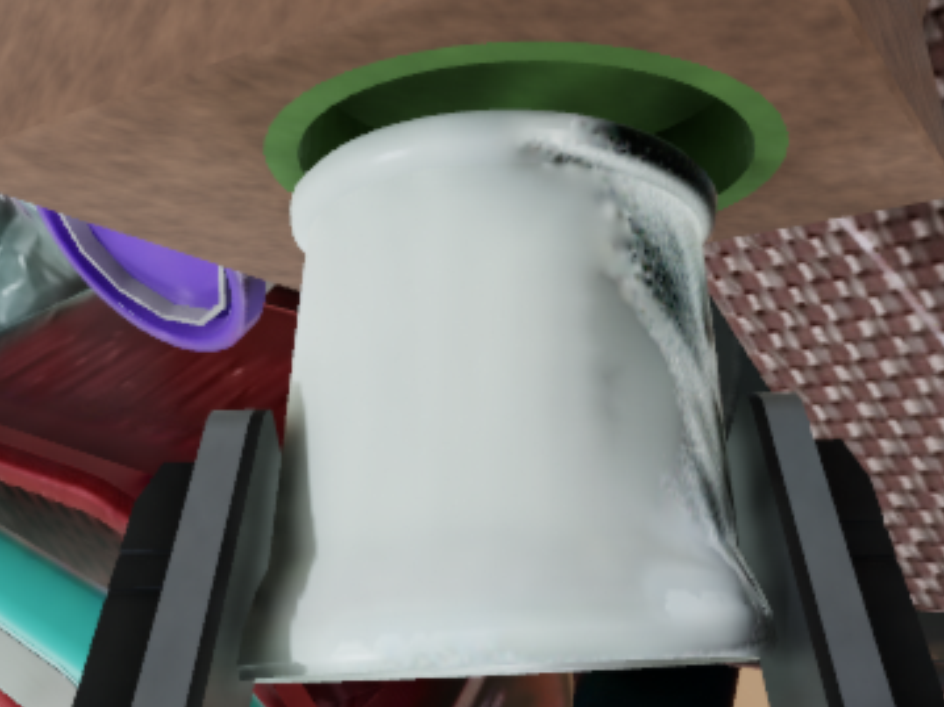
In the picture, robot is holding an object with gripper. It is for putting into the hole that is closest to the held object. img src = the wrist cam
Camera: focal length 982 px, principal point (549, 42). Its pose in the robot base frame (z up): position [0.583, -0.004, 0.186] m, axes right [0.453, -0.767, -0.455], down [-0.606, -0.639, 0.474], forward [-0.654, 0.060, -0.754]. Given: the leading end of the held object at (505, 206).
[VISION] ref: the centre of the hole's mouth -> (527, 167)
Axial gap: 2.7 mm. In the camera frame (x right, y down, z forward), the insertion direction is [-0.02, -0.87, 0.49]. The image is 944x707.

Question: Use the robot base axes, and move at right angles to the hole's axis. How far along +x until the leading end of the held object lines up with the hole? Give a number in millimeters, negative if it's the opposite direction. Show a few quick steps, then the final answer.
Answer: Move right ≈ 3.4 mm, along [0.43, -0.76, -0.48]
Move to the far side ≈ -9.2 mm, along [-0.88, -0.24, -0.41]
x: 3.4 × 0.43 + -9.2 × -0.88 = 9.6 mm
=> 9.6
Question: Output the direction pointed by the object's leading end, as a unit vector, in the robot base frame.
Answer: [0.14, 0.59, -0.80]
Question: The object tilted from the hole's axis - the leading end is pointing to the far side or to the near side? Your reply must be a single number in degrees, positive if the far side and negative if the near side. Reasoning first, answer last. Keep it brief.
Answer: If it were straight, the object would be seen about 70° from end-on
It's seen about 66° from end-on
Its back end leans 70 - 66 = 4° to the near side, so its leading end points to the far side
=> 4
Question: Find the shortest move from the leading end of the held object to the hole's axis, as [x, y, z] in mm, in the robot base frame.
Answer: [9.5, -0.3, 2.1]
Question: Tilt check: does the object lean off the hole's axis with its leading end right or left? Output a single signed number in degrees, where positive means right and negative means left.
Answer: 0
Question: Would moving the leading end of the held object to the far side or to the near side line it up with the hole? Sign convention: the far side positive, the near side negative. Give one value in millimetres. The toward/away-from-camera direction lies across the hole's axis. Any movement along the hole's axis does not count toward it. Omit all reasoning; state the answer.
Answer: -9.2
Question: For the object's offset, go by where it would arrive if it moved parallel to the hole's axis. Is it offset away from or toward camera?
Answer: Away
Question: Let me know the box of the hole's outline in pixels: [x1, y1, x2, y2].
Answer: [297, 61, 753, 238]
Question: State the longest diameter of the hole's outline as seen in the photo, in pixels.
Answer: 456 px
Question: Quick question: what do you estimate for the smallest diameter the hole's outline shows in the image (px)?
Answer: 178 px
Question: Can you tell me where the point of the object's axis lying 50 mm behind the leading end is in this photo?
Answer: (506, 567)
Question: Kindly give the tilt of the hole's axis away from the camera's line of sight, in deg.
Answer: 68°
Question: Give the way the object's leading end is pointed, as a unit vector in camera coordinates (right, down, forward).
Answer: [-0.03, -0.84, 0.55]
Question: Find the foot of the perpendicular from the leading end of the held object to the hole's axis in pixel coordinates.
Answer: (527, 184)
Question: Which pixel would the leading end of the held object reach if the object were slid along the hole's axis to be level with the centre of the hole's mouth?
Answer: (505, 189)
